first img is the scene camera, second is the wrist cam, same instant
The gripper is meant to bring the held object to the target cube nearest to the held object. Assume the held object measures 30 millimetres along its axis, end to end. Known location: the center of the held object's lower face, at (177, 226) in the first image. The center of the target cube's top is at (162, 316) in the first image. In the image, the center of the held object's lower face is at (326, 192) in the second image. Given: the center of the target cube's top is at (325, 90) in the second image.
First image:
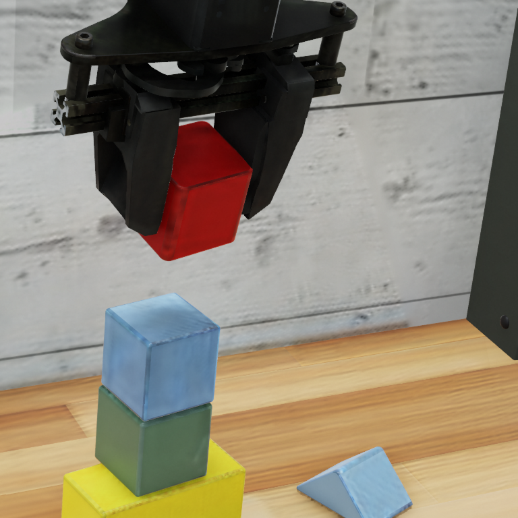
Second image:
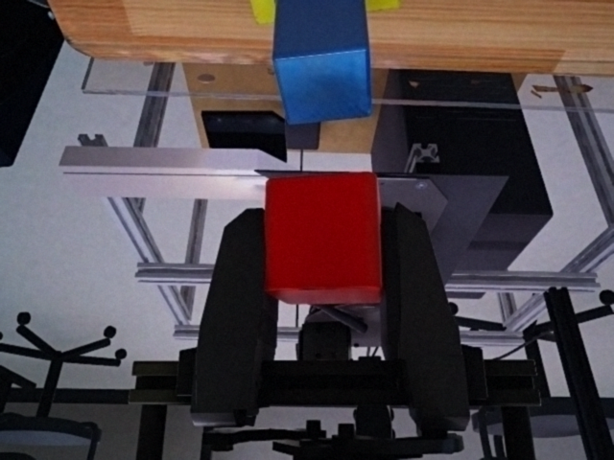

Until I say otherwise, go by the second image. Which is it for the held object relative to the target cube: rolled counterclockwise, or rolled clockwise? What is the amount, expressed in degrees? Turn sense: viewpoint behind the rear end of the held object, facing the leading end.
Counterclockwise, 3°

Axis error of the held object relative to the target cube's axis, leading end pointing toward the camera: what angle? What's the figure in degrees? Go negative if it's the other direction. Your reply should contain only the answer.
15

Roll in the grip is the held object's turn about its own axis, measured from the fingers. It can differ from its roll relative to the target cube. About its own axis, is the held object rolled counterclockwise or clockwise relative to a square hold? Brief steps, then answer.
Across its leading end, its midline runs from (276, 195) to (378, 189)
Square in the fingers, that would run from (275, 194) to (378, 191)
So it's rolled about 6° counterclockwise
Final answer: Counterclockwise

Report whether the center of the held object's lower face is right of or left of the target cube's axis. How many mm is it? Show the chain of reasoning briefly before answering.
Leading end at (326, 192), target cube at (325, 90)
Gap along the axis ≈ 36.1 mm
Pushed straight on, it lands at (325, 101)
Its miss has a component of 0.3 px right
Scale that way ≈ 3.13 px/mm
Offset = 0.3 / 3.13 = 0.1 mm
Final answer: Right, 0.1 mm

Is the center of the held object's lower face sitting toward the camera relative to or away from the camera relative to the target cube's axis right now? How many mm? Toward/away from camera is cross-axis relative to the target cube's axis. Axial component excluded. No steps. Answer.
Away, 4.8 mm

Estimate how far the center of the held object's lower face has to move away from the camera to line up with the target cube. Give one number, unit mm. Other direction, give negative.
-4.8
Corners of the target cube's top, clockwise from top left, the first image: (103, 307), (175, 290), (222, 326), (148, 345)
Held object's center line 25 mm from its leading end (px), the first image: (191, 165)
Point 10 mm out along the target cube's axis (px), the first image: (164, 290)
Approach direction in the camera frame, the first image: [-0.09, 0.89, 0.44]
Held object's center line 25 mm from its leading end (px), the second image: (327, 279)
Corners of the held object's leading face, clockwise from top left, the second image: (263, 177), (376, 169), (381, 205), (287, 211)
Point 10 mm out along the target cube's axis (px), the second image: (325, 113)
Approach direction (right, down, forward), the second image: [0.01, -0.86, 0.51]
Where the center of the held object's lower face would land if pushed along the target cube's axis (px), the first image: (169, 323)
